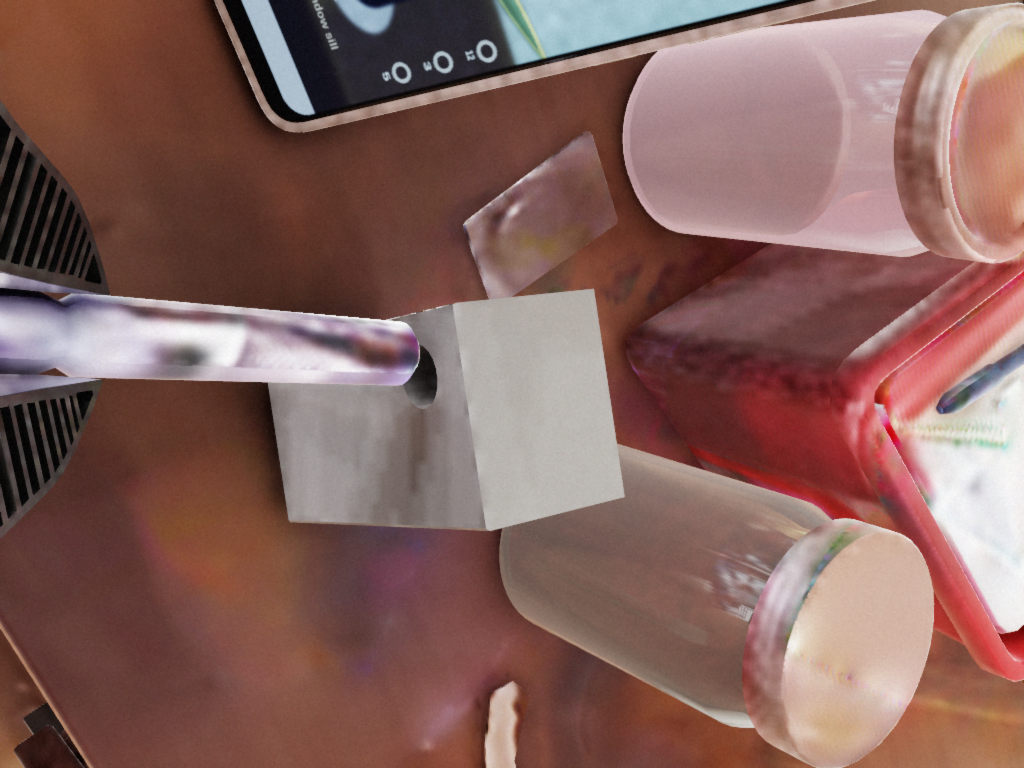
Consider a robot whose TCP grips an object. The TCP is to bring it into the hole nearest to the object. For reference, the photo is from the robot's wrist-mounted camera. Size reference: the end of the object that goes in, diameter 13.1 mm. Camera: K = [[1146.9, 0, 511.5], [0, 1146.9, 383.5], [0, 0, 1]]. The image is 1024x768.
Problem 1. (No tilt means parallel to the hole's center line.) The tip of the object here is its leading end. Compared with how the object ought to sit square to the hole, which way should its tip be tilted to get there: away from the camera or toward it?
Toward it
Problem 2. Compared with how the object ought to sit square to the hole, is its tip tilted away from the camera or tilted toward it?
Away from the camera
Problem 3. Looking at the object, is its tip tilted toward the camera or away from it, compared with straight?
away
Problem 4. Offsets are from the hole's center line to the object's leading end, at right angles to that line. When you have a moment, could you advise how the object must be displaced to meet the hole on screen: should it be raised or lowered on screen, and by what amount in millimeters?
Lowered, 4.9 mm
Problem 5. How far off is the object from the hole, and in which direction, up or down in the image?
4.9 mm up
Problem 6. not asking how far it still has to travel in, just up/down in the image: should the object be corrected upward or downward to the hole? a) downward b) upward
a
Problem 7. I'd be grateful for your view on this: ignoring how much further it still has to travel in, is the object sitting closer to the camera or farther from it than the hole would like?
closer
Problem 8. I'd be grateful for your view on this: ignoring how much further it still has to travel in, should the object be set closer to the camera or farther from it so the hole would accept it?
farther
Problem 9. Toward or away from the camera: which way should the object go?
Away from the camera
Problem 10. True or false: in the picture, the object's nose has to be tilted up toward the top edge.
True
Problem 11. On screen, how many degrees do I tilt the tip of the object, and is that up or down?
8.7°, up
